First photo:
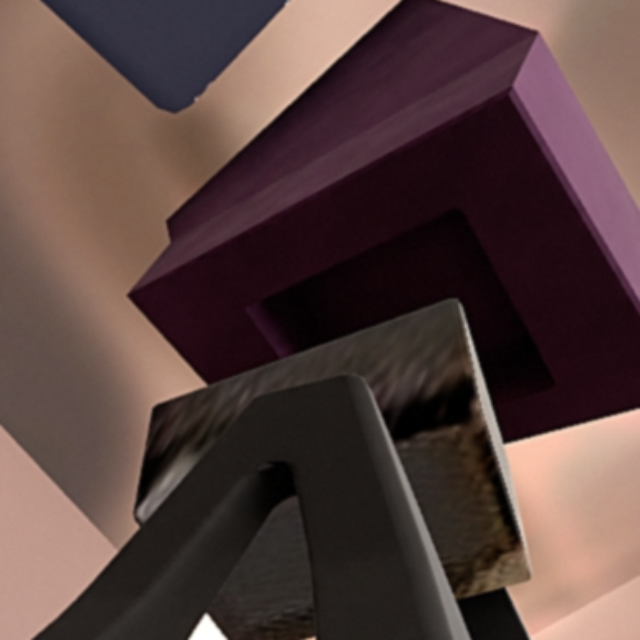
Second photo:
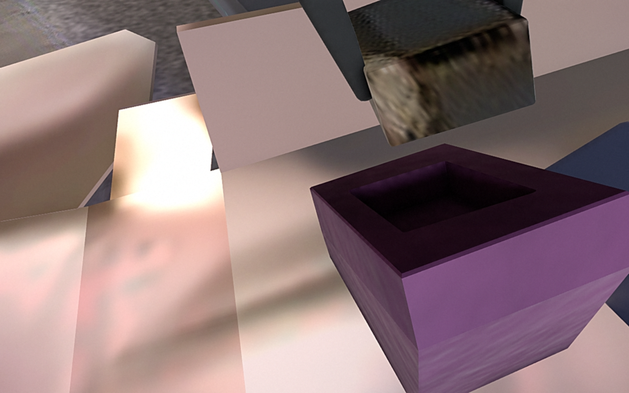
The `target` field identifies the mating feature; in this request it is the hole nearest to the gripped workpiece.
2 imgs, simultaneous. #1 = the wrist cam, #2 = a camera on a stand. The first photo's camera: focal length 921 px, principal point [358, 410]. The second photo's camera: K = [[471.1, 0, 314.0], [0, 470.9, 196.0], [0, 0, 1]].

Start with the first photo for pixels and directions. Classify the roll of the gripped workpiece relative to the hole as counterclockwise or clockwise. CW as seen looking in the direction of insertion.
clockwise
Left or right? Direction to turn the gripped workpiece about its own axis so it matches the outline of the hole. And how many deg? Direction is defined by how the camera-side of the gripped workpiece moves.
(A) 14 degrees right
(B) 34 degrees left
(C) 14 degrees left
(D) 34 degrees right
C
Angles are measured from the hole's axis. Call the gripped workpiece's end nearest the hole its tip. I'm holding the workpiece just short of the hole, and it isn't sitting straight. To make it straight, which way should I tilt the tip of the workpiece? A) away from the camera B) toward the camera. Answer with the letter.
B
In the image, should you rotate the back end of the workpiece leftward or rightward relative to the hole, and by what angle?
Leftward, 18°
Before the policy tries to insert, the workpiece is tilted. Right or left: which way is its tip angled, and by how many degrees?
Left, 18 degrees
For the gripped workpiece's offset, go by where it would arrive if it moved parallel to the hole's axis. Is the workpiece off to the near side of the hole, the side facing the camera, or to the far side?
near
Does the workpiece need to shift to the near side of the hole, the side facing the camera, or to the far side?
far
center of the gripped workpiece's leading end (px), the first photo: [339, 435]
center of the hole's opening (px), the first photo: [395, 344]
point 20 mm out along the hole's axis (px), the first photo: [355, 428]
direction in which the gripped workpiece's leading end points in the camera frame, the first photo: [-0.02, -0.67, 0.74]
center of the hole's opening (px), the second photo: [428, 190]
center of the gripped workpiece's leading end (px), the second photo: [433, 89]
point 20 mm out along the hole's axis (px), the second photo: [415, 122]
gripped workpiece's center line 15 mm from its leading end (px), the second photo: [421, 34]
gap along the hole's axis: 0.0276 m
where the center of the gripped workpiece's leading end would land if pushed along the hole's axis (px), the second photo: [451, 188]
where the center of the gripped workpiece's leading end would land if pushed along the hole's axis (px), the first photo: [398, 315]
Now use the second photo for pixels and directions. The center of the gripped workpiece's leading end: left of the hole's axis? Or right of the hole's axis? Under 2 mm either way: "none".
right
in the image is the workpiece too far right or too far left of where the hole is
too far right
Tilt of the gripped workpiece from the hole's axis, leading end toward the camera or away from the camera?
away
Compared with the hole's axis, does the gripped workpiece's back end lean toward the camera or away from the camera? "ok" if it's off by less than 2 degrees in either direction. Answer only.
toward
